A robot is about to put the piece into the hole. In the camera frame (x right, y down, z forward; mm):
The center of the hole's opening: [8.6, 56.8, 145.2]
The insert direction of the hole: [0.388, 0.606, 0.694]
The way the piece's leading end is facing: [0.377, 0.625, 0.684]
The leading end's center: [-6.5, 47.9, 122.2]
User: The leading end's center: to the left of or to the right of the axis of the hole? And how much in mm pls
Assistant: 4.9 mm left
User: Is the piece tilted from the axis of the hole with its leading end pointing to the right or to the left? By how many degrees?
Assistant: 1 degree left
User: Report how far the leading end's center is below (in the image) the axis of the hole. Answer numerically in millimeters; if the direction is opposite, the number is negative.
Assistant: 8.4
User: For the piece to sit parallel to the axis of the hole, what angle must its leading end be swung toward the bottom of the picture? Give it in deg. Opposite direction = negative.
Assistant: -1
